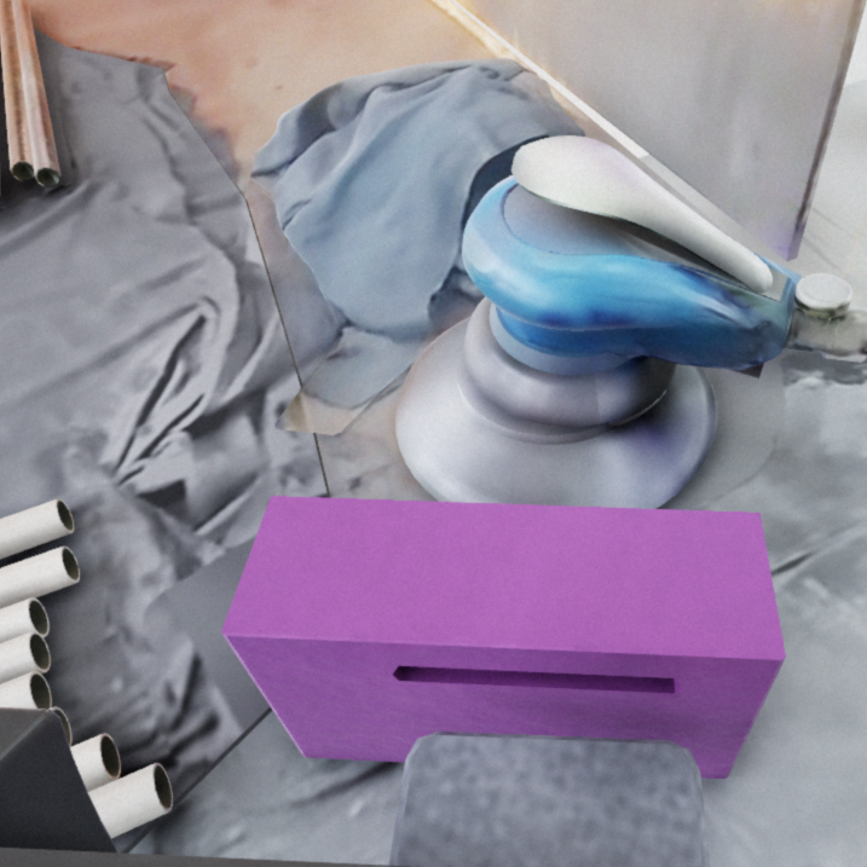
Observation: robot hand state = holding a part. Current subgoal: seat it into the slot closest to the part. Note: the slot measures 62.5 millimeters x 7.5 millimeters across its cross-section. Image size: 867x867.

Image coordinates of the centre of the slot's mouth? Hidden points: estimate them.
[535, 679]

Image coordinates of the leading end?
[552, 735]

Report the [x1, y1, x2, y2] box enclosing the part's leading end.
[422, 726, 685, 743]

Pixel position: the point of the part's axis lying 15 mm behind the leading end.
[550, 813]

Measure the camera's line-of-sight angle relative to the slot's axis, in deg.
66

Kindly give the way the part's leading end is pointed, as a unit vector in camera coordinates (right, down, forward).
[0.04, -0.70, 0.71]

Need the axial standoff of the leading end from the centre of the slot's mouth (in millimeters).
10

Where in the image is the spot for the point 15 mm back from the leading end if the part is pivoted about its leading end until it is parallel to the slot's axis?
[549, 813]

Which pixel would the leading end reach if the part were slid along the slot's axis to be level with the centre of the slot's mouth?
[554, 687]

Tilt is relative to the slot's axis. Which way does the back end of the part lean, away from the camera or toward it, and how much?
Toward the camera, 2 degrees.

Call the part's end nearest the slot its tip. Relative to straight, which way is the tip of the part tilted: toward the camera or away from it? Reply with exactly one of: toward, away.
away

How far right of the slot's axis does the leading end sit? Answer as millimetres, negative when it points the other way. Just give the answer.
4

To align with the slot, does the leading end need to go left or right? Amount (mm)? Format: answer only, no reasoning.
4 mm left

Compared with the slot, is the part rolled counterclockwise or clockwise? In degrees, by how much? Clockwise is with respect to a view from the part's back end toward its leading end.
0°

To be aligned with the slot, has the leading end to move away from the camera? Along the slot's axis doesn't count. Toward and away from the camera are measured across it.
No

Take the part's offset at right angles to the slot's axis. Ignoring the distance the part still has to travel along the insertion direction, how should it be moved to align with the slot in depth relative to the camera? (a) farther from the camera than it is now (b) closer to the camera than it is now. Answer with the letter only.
b

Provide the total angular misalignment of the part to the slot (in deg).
2
